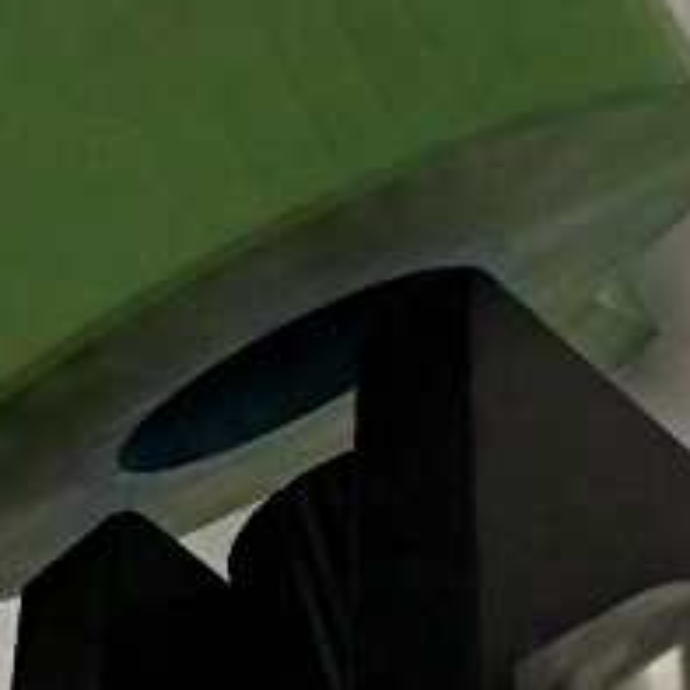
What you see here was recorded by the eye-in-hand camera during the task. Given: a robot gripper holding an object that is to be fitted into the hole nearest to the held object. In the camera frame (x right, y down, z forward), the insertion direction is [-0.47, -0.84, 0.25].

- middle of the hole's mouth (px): (296,372)
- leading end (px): (377,516)
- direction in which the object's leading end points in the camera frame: [-0.33, -0.78, 0.53]
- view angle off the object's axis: 63 degrees
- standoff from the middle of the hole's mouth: 0.8 cm
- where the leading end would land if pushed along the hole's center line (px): (299,371)
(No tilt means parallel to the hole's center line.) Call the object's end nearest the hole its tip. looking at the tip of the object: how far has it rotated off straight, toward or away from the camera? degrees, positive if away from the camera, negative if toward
+17°
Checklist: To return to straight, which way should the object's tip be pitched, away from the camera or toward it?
The tip should be pitched 17° toward the camera.
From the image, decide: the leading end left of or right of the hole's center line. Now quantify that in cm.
0.0 cm
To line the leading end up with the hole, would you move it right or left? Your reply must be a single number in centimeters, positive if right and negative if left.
0.0
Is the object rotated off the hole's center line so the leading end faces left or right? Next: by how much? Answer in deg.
right, 7 degrees
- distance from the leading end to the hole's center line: 0.0 cm
